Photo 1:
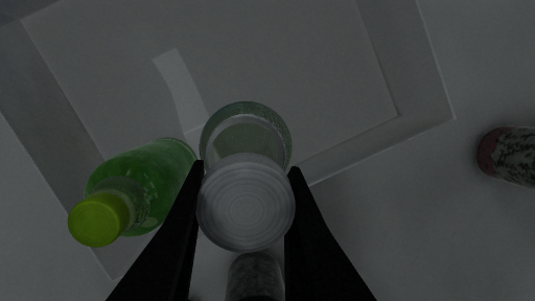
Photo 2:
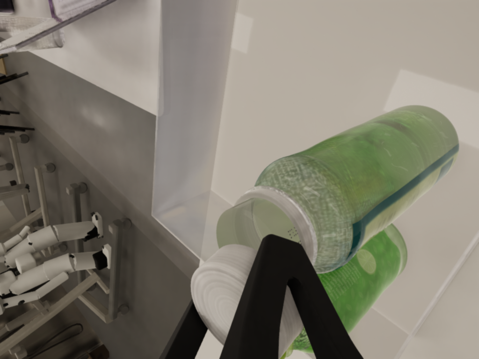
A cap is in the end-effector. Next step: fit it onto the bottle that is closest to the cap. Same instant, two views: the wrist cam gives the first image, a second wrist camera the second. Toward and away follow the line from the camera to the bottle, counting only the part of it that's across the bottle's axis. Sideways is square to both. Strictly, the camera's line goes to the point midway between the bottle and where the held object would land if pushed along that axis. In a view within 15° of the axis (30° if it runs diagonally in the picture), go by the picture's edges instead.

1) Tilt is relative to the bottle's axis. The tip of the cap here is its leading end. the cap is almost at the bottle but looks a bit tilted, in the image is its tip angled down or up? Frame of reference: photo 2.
its tip is angled up.
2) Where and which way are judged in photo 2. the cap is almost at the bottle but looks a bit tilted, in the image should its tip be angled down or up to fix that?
its tip should be angled down.
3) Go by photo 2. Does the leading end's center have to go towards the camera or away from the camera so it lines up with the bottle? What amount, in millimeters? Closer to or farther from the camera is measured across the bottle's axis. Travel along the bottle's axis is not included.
0.4 mm away
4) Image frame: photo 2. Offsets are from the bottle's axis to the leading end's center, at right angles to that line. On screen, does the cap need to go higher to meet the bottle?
Yes
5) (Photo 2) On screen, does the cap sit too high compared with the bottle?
No
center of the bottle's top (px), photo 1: (246, 160)
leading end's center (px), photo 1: (246, 196)
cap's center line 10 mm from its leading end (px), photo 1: (246, 207)
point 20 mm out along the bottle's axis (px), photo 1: (245, 171)
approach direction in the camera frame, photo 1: [-0.07, -0.16, 0.98]
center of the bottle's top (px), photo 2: (247, 250)
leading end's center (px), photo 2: (254, 293)
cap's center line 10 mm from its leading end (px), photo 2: (237, 311)
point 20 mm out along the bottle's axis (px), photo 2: (207, 274)
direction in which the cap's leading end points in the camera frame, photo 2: [0.61, -0.38, 0.70]
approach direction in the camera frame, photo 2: [0.69, -0.29, 0.66]
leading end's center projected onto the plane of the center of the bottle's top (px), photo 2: (269, 282)
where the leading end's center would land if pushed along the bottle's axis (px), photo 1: (246, 190)
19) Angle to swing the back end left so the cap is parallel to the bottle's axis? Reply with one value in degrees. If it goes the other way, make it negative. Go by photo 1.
1
